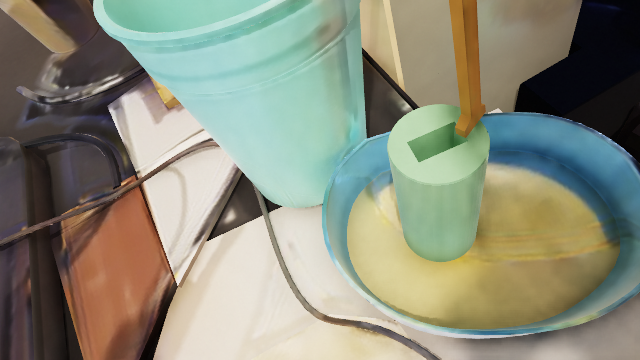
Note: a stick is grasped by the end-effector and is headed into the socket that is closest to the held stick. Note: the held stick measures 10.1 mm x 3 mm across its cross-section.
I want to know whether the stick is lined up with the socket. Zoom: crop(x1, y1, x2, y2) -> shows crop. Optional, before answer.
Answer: crop(350, 0, 570, 220)
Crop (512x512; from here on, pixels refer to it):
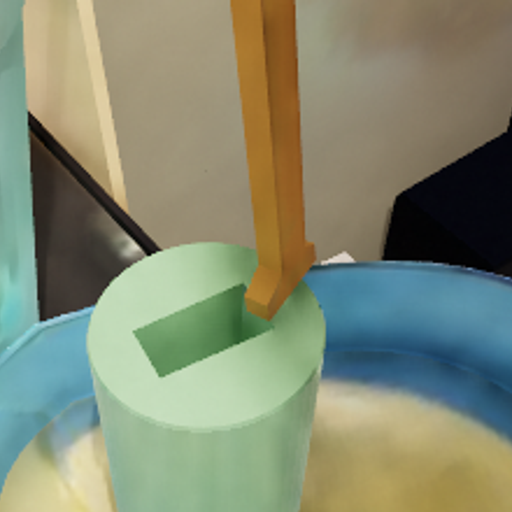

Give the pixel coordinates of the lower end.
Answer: (281, 286)

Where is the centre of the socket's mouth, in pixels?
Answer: (202, 329)

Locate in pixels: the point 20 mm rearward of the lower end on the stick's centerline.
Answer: (271, 165)

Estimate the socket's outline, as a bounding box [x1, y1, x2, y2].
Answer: [130, 282, 276, 378]

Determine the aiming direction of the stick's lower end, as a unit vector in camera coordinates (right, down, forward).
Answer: [0.34, 0.50, 0.80]

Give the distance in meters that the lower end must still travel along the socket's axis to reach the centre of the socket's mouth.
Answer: 0.003 m

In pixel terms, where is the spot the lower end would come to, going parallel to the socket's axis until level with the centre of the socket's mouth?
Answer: (280, 299)

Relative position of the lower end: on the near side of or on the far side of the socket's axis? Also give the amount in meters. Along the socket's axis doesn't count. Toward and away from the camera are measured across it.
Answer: 0.004 m to the far side

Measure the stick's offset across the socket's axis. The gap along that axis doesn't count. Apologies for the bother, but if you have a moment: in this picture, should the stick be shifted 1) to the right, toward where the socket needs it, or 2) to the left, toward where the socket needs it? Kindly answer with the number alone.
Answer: 2

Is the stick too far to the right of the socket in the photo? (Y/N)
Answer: Y

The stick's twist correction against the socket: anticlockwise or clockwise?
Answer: The twist correction is clockwise.

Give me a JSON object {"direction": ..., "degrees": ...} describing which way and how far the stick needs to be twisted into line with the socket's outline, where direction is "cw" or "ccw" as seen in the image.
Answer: {"direction": "cw", "degrees": 29}

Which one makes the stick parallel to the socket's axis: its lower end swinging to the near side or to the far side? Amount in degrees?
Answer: 1° to the near side

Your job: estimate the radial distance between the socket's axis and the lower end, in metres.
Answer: 0.010
